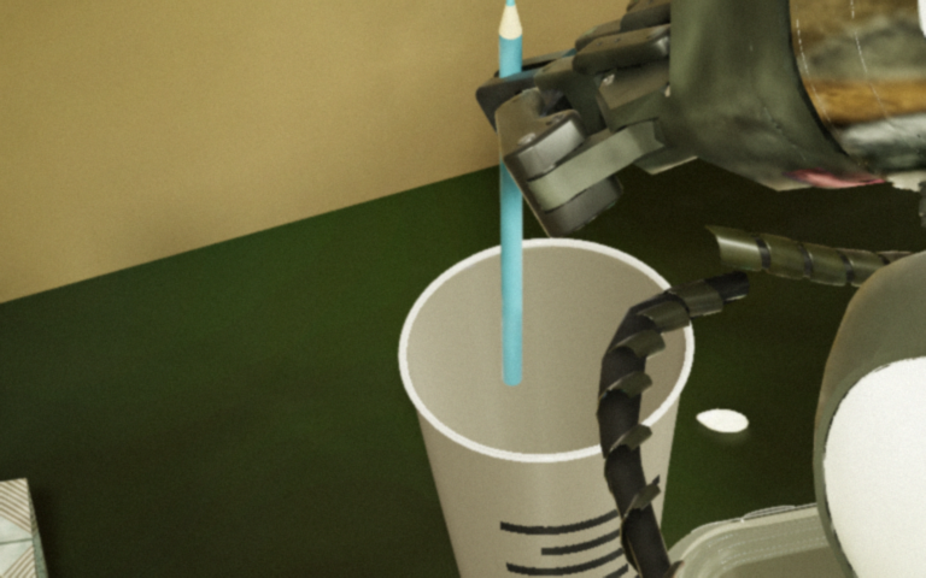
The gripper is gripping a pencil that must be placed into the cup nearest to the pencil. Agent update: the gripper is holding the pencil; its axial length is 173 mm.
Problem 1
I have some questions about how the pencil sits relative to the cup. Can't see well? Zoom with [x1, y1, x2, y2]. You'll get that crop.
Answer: [220, 38, 760, 578]
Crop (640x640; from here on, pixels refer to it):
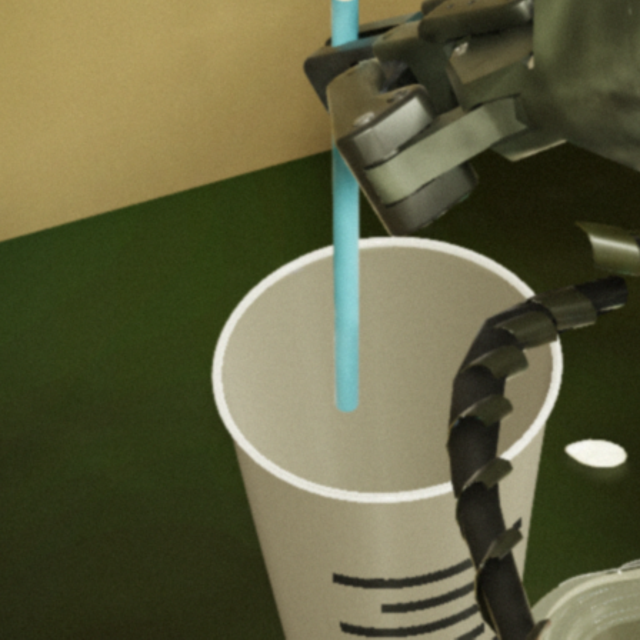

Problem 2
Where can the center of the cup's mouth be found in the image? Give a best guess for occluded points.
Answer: (386, 363)

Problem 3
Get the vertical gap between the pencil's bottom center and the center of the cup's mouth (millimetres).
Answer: 2

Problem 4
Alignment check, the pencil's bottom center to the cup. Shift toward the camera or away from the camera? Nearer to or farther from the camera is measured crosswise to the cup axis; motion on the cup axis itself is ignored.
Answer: away

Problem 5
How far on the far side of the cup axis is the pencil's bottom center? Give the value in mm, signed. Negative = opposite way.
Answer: -16

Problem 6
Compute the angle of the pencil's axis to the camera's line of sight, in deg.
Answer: 40

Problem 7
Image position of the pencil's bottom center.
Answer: (346, 404)

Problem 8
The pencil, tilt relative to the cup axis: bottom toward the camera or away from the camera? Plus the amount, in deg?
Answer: 1° away

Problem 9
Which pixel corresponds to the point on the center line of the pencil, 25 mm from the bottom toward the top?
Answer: (346, 345)

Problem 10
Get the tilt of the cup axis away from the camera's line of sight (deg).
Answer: 41

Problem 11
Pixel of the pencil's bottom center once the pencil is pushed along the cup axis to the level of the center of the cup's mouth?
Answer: (347, 410)

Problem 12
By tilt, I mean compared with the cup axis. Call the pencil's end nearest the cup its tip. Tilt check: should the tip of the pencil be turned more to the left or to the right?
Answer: right

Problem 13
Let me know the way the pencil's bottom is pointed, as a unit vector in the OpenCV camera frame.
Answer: [0.01, 0.66, 0.75]

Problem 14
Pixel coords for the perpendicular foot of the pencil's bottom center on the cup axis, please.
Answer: (386, 357)
